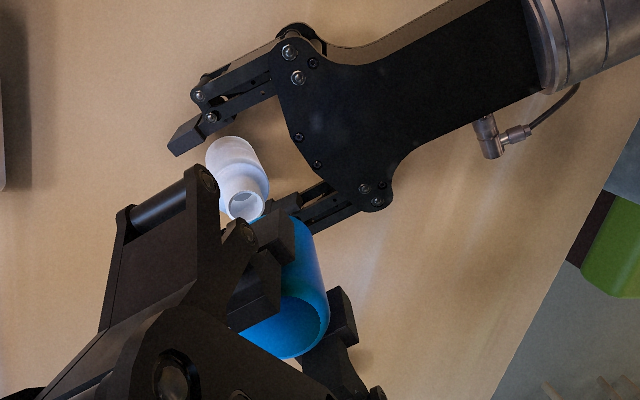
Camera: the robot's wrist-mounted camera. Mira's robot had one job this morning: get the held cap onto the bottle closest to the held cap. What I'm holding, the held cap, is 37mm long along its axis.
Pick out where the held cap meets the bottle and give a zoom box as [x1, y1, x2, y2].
[120, 110, 370, 360]
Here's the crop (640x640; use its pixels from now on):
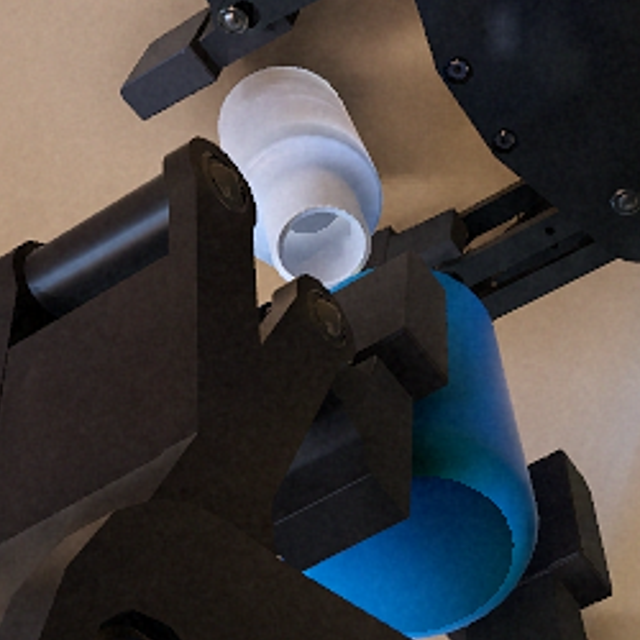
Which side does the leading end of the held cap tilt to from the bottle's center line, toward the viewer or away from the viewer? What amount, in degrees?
3° away
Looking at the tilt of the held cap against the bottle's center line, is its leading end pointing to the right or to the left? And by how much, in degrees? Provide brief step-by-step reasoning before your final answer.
Leading end at [398, 353]
30 mm back along its center line: [408, 506]
If it were straight, that would be at [455, 502]
The difference has a component of 46.1 px to the left
At about 9.69 px/mm, that's 46.1 / 9.69 = 4.8 mm
Its rear end leans asin(4.8 / 30) = 9° that way, so its leading end points to the right
=> 9° right
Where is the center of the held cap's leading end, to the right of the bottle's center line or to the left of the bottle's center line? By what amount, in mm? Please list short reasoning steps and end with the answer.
Leading end at [398, 353], bottle at [321, 246]
Gap along the axis ≈ 35.7 mm
Pushed straight on, it lands at [353, 238]
Its miss has a component of 32.7 px to the right
Scale that way ≈ 6.31 px/mm
Offset = 32.7 / 6.31 = 5.2 mm
=> 5.2 mm right
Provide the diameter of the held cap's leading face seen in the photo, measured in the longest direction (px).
199
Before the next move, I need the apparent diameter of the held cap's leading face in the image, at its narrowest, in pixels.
168
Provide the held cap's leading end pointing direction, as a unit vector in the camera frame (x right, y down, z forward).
[-0.14, -0.42, 0.90]
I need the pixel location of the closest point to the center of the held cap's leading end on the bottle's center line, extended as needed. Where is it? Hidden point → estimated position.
[359, 364]
